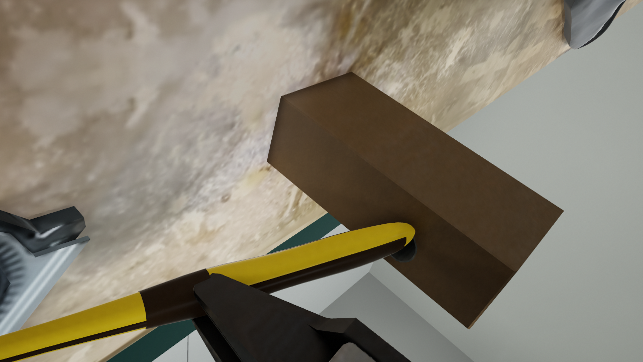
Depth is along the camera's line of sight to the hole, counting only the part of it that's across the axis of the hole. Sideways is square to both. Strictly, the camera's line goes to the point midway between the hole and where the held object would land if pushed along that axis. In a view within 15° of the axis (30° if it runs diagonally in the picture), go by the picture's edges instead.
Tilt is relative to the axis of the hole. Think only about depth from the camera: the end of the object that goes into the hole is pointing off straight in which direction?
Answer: Toward the camera
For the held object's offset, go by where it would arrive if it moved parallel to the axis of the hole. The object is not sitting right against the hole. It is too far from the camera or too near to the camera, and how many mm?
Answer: Too near to the camera, by 9 mm.
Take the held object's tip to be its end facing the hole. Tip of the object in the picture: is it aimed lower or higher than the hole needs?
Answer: lower
